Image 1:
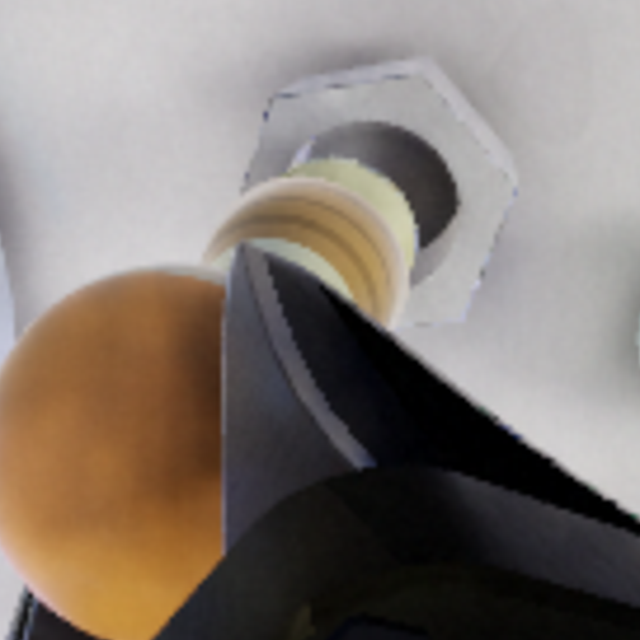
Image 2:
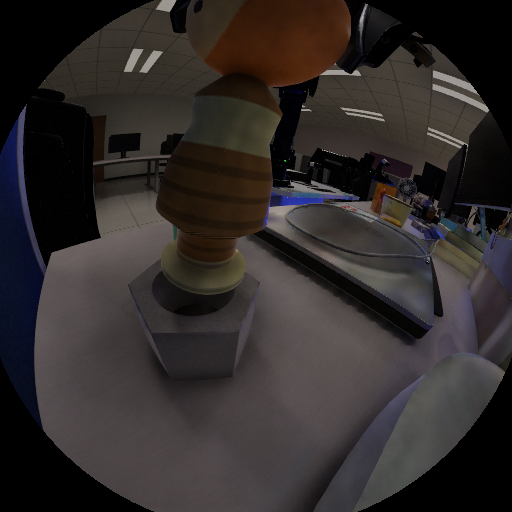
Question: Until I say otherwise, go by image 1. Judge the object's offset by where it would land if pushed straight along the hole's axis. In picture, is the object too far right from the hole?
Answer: No
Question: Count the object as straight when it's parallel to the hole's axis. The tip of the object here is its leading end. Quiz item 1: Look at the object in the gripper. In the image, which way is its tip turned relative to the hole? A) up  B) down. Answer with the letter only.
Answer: A
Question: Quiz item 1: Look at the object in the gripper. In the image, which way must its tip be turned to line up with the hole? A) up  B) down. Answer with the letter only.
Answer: B
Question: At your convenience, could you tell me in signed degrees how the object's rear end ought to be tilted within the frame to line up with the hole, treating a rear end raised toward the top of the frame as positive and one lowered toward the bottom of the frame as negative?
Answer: +4°
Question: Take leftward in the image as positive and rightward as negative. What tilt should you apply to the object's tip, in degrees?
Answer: 6°
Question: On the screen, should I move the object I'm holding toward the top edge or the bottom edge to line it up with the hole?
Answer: top
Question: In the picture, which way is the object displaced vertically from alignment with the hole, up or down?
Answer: Down
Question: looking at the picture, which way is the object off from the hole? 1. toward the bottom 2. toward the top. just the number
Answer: 1
